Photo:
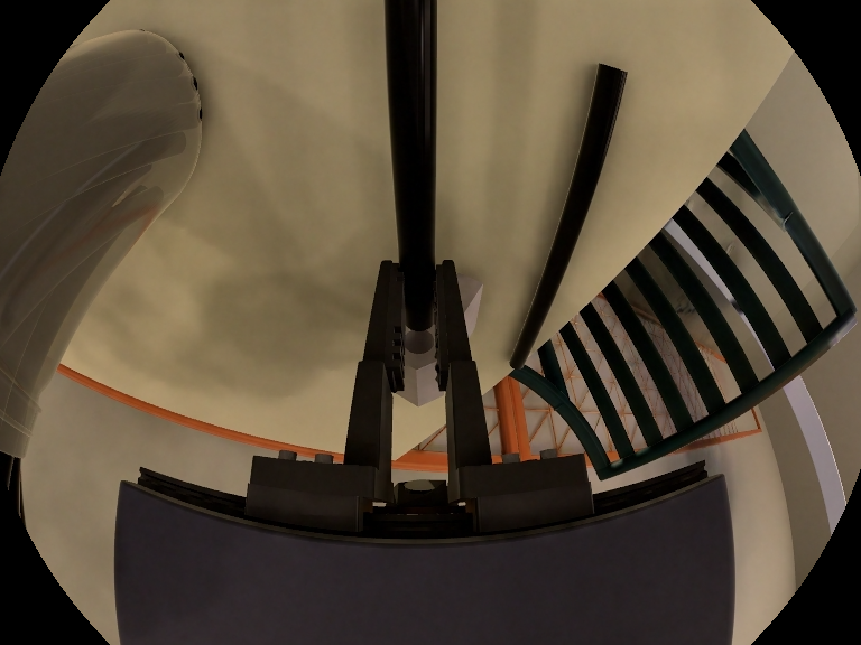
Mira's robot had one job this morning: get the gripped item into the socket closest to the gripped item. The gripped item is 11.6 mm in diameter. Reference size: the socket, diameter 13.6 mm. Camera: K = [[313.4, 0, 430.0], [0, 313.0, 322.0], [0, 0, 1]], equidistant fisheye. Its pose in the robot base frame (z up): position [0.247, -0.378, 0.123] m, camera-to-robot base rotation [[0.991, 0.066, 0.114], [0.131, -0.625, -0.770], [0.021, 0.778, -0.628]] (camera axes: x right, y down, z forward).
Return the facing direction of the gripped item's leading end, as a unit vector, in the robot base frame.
[0.13, -0.99, 0.03]
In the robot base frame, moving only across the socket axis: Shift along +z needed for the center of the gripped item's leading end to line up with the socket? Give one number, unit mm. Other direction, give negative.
-4.1
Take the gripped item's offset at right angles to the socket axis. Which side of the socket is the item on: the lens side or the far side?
the lens side
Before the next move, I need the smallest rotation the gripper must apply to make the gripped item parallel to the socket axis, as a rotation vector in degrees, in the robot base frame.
[2, 0, -1]
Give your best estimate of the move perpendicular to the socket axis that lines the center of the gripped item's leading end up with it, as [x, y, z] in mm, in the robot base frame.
[-0.6, -0.1, -4.1]
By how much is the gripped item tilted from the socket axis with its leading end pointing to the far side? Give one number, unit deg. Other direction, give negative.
-2
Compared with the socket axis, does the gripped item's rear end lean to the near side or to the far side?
Far side
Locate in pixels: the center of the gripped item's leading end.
(419, 319)
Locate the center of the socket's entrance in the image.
(418, 341)
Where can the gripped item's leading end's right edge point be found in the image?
(434, 319)
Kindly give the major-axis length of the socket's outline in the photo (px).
31
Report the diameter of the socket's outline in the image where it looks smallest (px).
25
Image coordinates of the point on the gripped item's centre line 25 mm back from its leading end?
(417, 268)
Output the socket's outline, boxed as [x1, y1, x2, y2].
[403, 328, 434, 354]
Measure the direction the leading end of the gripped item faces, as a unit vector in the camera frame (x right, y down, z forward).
[0.00, 0.65, 0.76]
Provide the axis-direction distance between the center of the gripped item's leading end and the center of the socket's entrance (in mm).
19.5
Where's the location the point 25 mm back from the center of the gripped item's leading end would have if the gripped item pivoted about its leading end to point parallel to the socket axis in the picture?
(418, 269)
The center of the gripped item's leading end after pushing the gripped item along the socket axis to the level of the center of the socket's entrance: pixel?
(420, 348)
